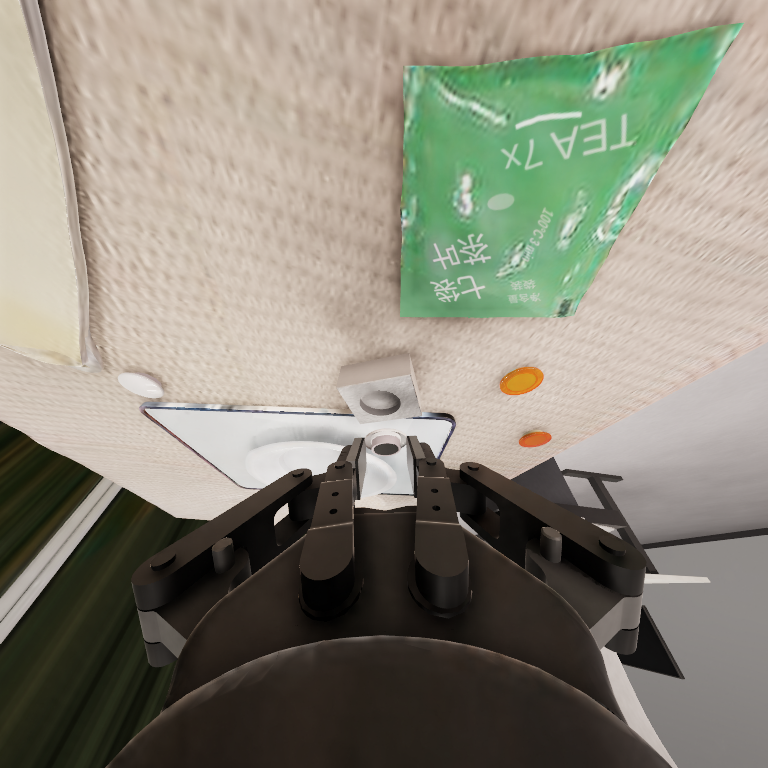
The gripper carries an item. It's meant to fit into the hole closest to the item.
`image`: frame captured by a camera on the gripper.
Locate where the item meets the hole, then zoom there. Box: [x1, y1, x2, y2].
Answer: [340, 370, 450, 480]
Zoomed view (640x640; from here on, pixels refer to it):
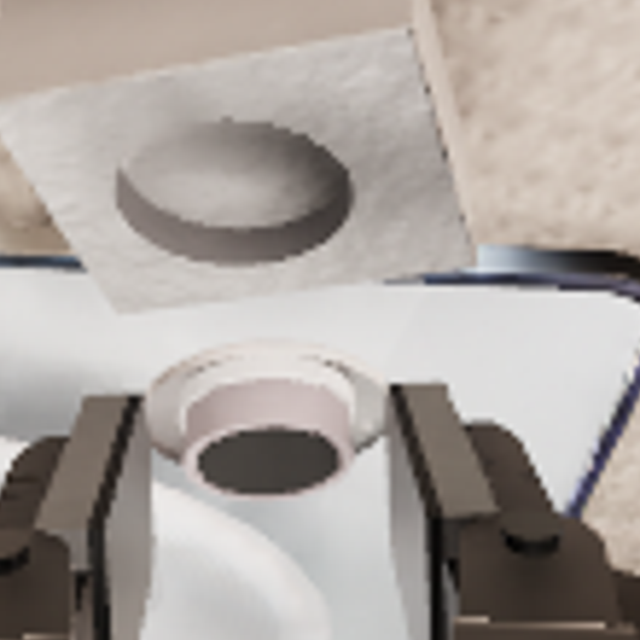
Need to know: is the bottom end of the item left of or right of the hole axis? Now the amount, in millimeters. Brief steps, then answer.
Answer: Leading end at x=264, y=378, hole at x=233, y=197
Gap along the axis ≈ 22.6 mm
Pushed straight in, it lands at x=268, y=224
Its miss has a component of 36.0 px right
Scale that way ≈ 7.77 px/mm
Offset = 36.0 / 7.77 = 4.6 mm
So: right, 4.6 mm
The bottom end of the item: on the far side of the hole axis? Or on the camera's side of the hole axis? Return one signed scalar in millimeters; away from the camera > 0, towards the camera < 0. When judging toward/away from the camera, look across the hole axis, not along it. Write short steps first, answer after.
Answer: Leading end at x=264, y=378, hole at x=233, y=197
Gap along the axis ≈ 22.6 mm
Pushed straight in, it lands at x=268, y=224
Its miss has a component of 25.0 px away from the camera
Scale that way ≈ 4.71 px/mm
Offset = 25.0 / 4.71 = 5.3 mm
So: 5.3
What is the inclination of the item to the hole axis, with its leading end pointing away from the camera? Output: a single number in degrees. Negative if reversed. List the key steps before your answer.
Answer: If it were straight, the item would be seen about 60° from end-on
It's seen about 60° from end-on
Its tail end leans 60 - 60 = 0°
So: 0
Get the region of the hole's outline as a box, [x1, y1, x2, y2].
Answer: [114, 119, 353, 266]
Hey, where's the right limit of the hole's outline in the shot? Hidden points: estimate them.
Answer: x=352, y=202
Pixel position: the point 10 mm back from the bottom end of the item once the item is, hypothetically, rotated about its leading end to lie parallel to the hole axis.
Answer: x=262, y=457
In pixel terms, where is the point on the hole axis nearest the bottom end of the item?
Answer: x=225, y=353
